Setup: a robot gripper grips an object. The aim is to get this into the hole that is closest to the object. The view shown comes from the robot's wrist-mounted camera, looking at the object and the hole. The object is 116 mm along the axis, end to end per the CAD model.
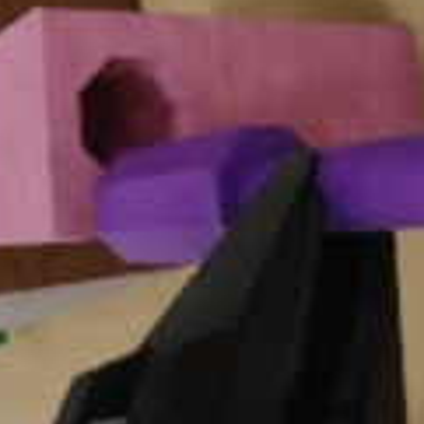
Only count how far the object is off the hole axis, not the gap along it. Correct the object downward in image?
No
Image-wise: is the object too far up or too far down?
Too far down
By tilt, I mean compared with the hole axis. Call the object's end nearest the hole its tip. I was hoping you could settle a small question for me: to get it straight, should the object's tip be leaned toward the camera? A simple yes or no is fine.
Yes
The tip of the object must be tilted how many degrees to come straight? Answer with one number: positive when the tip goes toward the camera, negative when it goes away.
+2°
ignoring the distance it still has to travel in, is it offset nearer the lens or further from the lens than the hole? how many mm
nearer the lens, 4.5 mm
